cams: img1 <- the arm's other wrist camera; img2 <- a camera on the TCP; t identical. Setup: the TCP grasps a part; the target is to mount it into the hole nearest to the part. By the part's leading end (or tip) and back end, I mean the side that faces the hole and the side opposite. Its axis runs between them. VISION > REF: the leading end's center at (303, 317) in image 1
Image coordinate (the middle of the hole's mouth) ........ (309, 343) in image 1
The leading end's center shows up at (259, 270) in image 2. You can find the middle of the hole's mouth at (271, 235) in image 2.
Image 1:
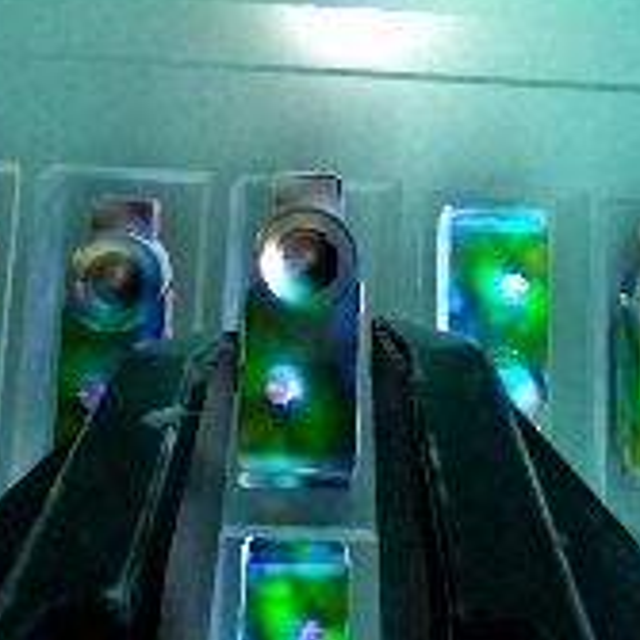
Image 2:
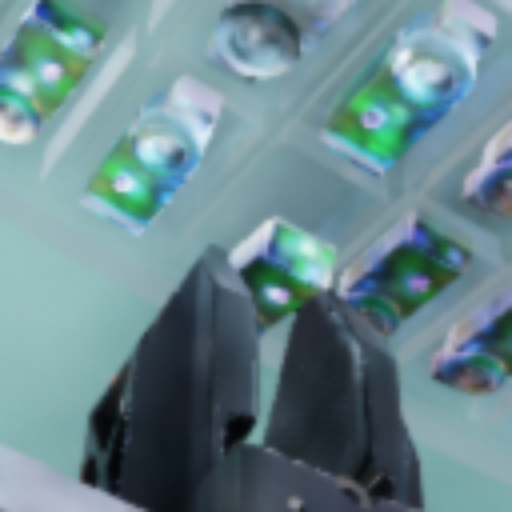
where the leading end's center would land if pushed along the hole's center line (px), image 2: (265, 249)

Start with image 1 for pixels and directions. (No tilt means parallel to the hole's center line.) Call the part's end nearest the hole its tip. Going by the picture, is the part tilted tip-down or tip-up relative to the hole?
tip-down

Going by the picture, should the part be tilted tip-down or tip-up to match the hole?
tip-up
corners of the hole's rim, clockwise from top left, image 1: (231, 172), (402, 181), (389, 522), (209, 516)
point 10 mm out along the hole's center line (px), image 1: (313, 362)
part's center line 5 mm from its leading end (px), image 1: (302, 320)

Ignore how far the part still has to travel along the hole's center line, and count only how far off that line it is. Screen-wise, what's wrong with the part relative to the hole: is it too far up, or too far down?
It's too far up on the screen.

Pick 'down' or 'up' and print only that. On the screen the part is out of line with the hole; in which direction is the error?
up

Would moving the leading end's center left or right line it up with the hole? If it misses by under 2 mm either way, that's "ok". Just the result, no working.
ok
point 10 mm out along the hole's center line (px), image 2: (259, 279)
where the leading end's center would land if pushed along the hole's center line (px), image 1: (301, 310)

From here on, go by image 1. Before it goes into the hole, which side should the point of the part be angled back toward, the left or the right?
It should be angled back toward the left.

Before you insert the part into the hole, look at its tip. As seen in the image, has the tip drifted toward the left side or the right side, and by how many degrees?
The right side, 3 degrees
